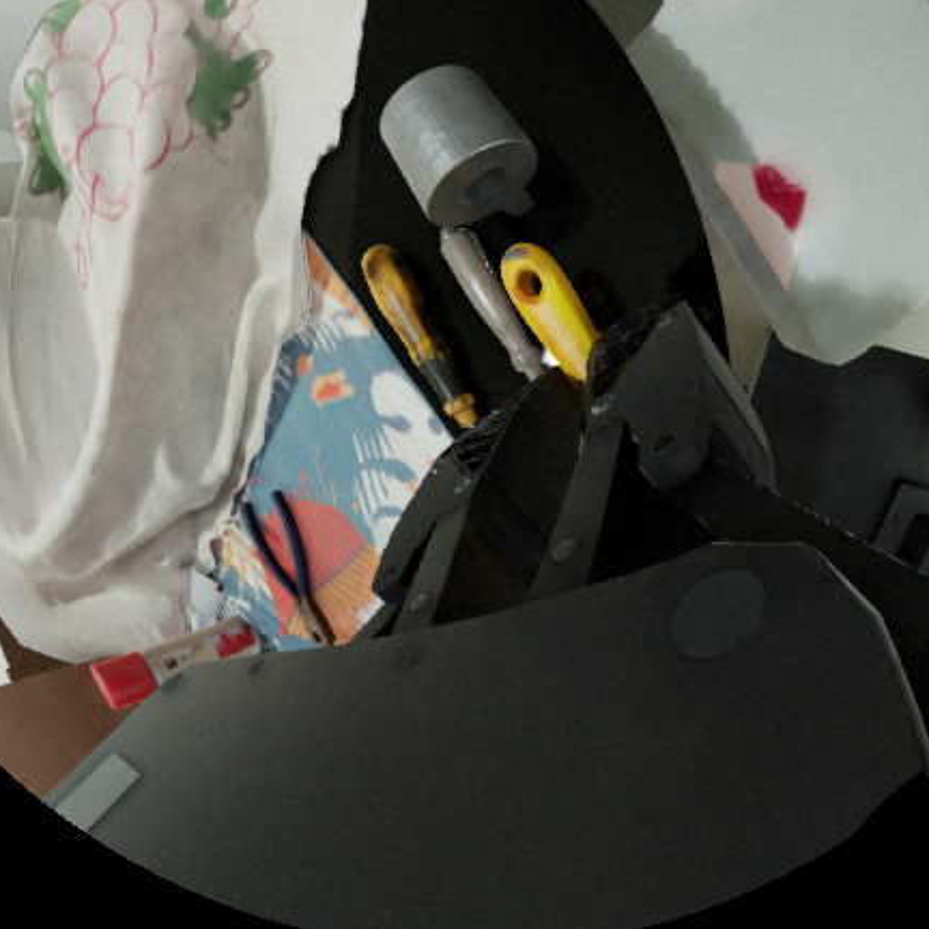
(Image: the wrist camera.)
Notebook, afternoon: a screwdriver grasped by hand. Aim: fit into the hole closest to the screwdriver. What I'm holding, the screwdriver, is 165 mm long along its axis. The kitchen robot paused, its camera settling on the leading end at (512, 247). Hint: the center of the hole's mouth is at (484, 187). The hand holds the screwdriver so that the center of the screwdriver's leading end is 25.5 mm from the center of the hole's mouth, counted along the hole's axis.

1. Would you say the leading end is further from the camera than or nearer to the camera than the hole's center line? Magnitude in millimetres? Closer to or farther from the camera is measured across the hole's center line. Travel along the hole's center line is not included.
Further, 0.4 mm
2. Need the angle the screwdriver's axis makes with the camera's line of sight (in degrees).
68°
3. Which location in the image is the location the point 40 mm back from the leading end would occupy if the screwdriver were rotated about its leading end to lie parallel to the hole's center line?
(574, 345)
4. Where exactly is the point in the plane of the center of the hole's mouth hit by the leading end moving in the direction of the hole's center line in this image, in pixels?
(477, 192)
